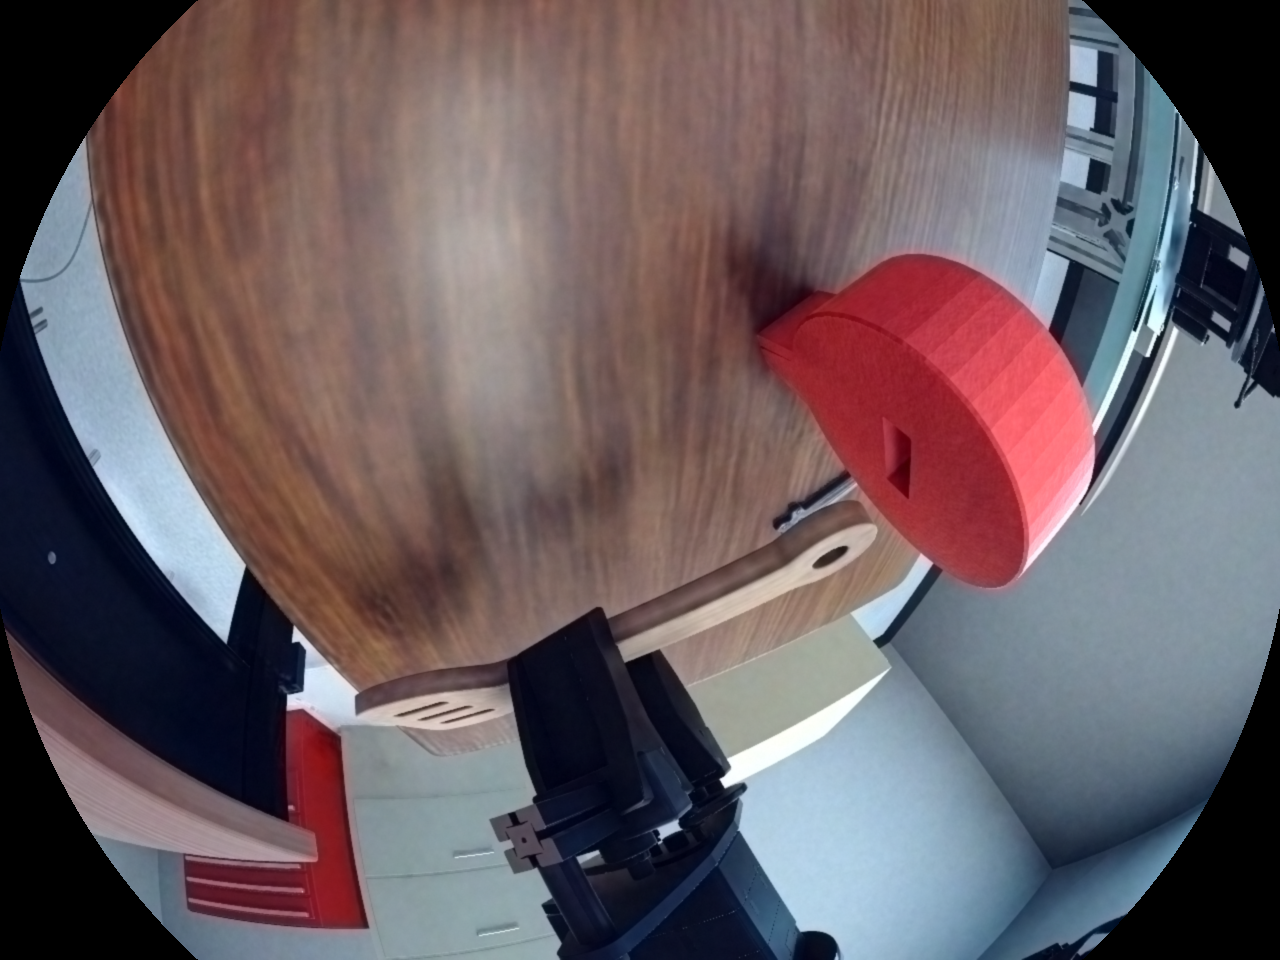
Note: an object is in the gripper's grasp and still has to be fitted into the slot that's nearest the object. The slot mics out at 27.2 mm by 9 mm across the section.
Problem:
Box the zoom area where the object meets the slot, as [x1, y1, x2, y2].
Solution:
[460, 380, 1010, 930]
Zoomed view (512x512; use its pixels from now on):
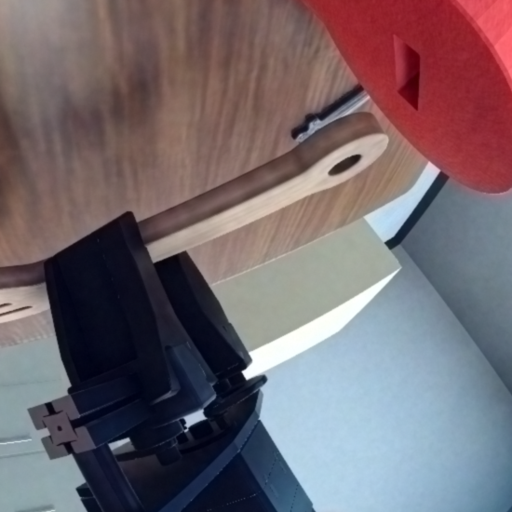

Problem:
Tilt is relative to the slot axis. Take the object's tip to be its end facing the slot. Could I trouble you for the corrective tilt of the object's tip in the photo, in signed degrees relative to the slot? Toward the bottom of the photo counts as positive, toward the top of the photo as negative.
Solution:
-11°

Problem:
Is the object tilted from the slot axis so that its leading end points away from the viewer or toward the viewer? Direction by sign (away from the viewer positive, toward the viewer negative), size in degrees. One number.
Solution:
-1

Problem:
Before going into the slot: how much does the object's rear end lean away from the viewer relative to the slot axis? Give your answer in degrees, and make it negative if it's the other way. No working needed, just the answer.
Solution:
1

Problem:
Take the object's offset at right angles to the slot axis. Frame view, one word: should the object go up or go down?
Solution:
up

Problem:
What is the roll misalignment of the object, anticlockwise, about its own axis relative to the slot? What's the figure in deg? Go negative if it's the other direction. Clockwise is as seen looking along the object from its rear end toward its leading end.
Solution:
-4

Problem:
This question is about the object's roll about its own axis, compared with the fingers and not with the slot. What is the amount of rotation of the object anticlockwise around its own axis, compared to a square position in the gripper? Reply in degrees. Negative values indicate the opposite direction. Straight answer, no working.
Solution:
5
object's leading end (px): (382, 130)
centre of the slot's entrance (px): (407, 75)
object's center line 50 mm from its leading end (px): (205, 218)
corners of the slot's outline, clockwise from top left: (393, 33), (420, 55), (417, 111), (396, 91)
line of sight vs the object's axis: 76 deg
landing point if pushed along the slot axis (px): (422, 94)
